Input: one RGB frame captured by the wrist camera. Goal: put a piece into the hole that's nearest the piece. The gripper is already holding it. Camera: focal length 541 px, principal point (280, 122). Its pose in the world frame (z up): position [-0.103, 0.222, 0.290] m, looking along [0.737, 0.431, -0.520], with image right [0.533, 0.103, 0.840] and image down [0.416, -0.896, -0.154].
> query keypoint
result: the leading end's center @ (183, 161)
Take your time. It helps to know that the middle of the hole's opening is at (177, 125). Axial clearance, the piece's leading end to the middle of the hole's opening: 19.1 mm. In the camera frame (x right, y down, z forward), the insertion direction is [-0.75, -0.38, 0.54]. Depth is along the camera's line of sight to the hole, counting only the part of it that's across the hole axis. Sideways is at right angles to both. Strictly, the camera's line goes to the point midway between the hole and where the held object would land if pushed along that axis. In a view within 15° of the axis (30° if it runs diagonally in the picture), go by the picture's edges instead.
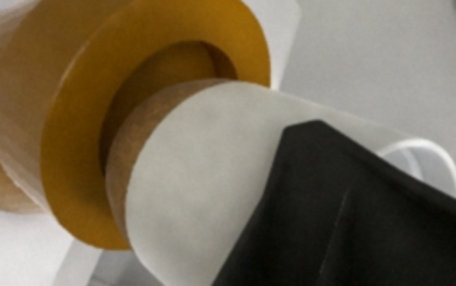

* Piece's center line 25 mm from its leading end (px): (214, 180)
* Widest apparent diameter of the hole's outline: 179 px
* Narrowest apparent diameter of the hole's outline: 122 px
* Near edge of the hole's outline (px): (118, 87)
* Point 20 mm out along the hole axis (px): (205, 141)
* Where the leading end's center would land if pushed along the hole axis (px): (156, 144)
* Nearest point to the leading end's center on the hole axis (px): (203, 140)
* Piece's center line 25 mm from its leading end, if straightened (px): (221, 185)
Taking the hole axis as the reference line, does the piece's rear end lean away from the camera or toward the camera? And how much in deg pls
Toward, 12 degrees
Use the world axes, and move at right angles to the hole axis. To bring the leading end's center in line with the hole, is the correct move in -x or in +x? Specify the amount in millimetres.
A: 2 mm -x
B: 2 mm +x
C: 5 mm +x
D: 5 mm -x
C
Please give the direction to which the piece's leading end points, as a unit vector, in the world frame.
[0.06, 0.48, -0.88]
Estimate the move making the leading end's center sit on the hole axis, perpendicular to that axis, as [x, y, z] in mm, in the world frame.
[4.8, 11.4, 5.7]
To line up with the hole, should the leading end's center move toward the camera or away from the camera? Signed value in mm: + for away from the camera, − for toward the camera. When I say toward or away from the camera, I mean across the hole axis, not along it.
+5
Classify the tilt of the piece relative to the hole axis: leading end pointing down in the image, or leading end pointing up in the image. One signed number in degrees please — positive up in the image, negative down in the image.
-1
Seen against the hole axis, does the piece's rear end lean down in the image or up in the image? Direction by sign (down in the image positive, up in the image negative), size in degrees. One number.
-1
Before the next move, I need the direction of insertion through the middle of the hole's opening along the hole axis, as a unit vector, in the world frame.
[-0.16, 0.49, -0.86]
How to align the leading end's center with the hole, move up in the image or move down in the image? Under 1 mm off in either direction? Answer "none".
Up
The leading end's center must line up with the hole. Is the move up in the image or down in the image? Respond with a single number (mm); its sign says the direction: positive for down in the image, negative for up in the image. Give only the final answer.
-13
